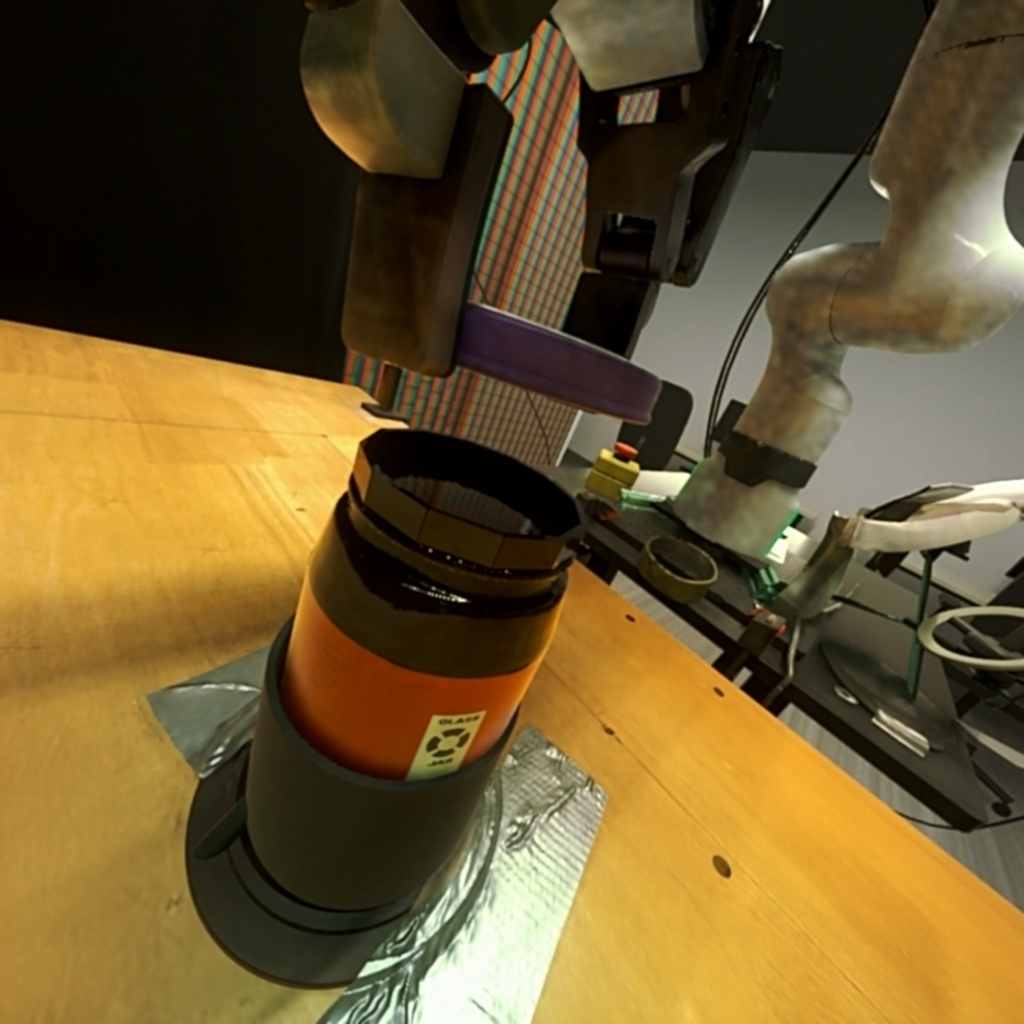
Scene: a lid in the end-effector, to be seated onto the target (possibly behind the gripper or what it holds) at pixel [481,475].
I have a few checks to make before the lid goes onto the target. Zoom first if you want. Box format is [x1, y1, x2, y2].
[300, 260, 740, 700]
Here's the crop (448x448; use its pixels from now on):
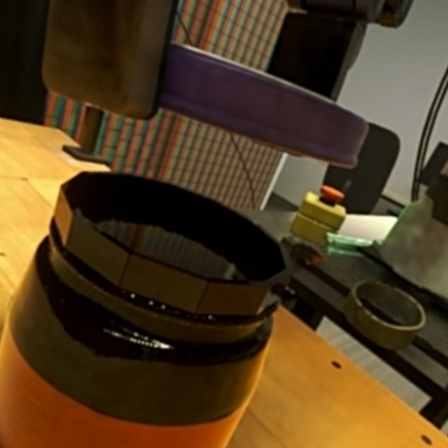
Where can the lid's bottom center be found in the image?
(216, 118)
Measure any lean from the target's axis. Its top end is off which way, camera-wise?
Away from the camera.
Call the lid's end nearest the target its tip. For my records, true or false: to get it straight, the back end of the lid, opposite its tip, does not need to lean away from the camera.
True
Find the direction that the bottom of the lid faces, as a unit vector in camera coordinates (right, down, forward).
[-0.31, 0.89, 0.34]
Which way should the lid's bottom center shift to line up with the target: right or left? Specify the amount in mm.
Right, 1.3 mm
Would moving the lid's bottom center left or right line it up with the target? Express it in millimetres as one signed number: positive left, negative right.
-1.3
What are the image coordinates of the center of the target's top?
(184, 219)
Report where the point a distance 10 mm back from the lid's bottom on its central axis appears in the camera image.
(230, 73)
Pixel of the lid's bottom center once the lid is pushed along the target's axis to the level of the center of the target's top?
(180, 214)
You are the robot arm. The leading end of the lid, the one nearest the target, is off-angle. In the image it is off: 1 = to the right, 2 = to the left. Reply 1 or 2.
1
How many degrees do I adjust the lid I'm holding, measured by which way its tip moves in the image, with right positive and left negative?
-3°
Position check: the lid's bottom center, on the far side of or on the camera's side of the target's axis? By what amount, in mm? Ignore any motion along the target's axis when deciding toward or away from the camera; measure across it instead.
Far side, 2.2 mm
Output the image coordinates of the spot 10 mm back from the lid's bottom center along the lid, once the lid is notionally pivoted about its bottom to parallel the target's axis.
(232, 74)
